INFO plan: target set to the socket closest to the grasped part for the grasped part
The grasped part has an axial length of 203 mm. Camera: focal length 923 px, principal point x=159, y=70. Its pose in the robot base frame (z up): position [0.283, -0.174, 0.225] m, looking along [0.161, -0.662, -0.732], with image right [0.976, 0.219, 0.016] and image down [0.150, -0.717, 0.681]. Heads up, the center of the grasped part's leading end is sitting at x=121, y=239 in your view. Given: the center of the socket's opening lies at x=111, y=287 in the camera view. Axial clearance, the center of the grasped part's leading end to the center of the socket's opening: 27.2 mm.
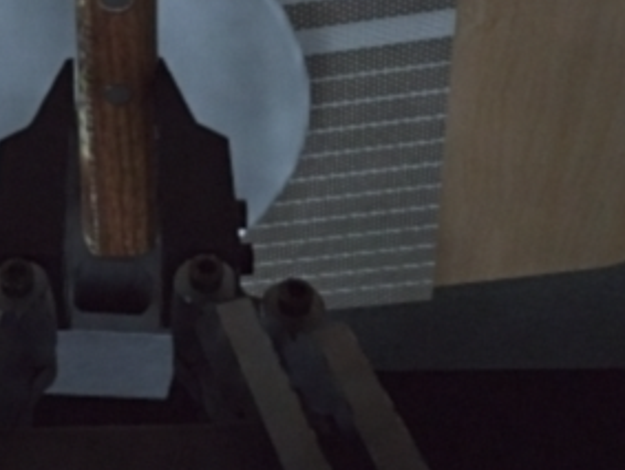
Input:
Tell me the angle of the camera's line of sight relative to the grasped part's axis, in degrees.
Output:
33 degrees

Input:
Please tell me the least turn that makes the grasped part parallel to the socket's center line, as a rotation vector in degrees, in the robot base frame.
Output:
[-4, 0, -7]

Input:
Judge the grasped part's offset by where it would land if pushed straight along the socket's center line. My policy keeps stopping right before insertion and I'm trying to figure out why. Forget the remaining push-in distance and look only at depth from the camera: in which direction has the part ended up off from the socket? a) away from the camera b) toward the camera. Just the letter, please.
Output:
b

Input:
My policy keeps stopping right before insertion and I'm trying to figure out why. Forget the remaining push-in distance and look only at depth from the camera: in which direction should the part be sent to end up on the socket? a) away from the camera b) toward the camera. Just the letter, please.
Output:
a

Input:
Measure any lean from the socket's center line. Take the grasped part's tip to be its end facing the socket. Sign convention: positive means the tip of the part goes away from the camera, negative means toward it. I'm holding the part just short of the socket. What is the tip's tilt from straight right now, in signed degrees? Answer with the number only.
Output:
5

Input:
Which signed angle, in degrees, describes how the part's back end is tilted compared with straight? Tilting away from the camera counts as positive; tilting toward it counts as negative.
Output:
-5°

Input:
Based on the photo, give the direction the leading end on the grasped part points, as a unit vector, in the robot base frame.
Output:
[0.20, -0.98, -0.07]

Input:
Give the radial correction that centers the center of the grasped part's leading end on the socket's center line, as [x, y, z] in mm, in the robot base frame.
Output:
[0.2, 0.0, -3.4]

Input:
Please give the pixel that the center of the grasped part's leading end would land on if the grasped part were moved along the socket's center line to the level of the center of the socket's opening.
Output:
x=110, y=297

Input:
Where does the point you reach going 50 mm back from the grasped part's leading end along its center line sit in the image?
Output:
x=119, y=115

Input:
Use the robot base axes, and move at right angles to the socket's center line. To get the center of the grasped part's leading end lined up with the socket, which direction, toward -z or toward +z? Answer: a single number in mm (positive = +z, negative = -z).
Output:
-3

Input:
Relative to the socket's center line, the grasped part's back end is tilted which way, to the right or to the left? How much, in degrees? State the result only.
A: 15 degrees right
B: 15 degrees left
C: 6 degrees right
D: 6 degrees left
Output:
D
